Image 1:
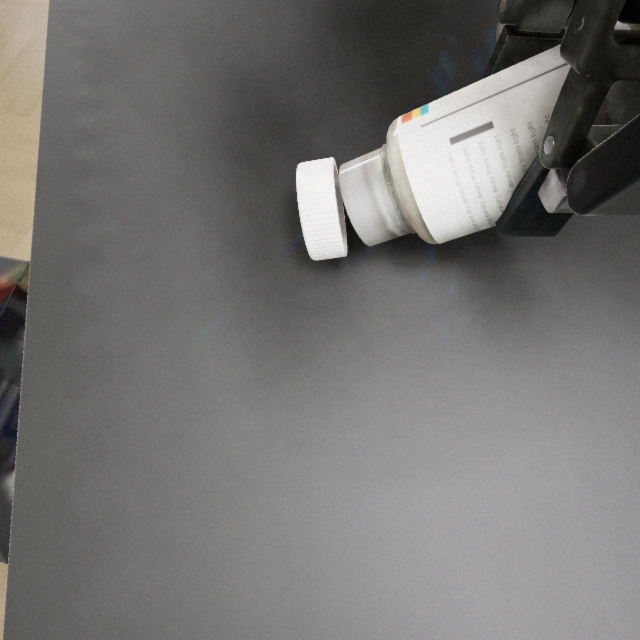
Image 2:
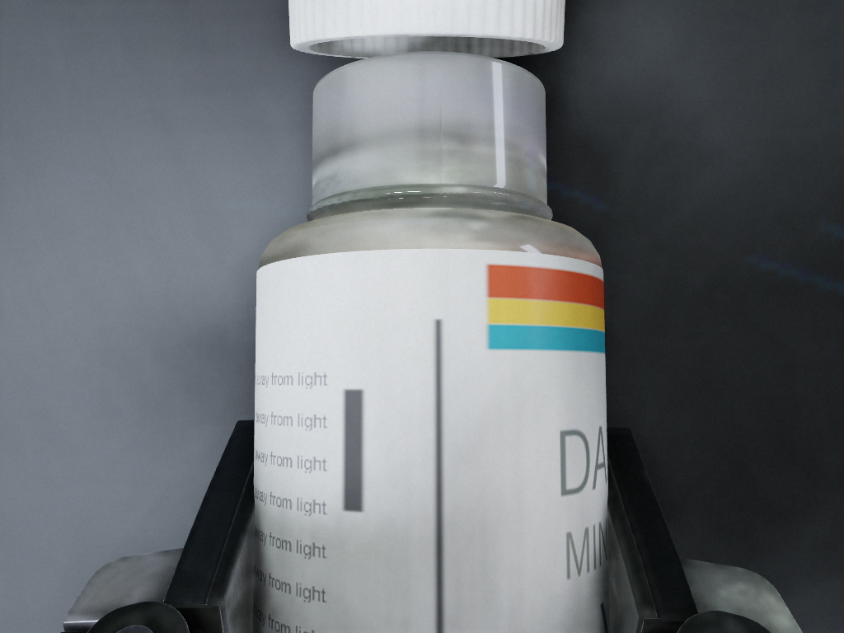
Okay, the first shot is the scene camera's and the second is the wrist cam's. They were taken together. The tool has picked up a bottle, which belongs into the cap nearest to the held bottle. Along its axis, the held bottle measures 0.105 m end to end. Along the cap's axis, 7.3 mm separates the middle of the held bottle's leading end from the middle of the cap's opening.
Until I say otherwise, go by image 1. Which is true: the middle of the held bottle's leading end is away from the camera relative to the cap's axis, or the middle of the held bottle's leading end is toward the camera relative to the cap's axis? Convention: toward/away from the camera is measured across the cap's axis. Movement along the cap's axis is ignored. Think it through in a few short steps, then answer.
Image 1: leading end at [358, 205], cap at [340, 207]
Image 2: leading end at [429, 100], cap at [426, 49]
Let g be the gap along the axis, d the offset away from image 1's camera, and s the offset downward in image 1
s ≈ 0.2 mm
In image 1 it looks 7.3 mm out along the axis: 1.0 g + 0.07 d = 7.3
In image 2 it looks 0.4 mm across the axis (right is positive): 0.63 d - 0.78 s = 0.4
Solving: g = 7.2 mm, d = 0.9 mm
=> away

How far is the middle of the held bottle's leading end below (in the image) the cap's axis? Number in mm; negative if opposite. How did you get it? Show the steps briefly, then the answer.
Leading end at [358, 205], cap at [340, 207]
Gap along the axis ≈ 7.3 mm
Pushed straight in, it lands at [340, 208]
Its miss has a component of 0.4 px down in the image
Scale that way ≈ 2.5 px/mm
Offset = 0.4 / 2.5 = 0.2 mm
=> 0.2

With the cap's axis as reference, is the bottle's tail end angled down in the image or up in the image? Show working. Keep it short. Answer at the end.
Leading end at [358, 205]
50 mm back along its center line: [481, 157]
If it were straight, that would be at [484, 186]
The difference has a component of 27.9 px up in the image
At about 2.71 px/mm, that's 27.9 / 2.71 = 10.3 mm
Its tail end leans asin(10.3 / 50) = 12° that way, so its leading end points down in the image
=> up

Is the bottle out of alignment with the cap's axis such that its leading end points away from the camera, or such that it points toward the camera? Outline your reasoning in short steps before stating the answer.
If it were straight, the bottle would be seen about 88° from end-on
It's seen about 74° from end-on
Its tail end leans 88 - 74 = 14° toward the camera, so its leading end points away from the camera
=> away
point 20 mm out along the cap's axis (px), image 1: [389, 200]
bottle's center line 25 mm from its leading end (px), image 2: [429, 264]
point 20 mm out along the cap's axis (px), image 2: [426, 185]
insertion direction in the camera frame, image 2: [0.00, -0.97, -0.25]
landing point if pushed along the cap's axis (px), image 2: [429, 49]

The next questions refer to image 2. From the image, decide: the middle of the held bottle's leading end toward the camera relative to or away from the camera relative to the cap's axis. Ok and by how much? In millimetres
0.7 mm away
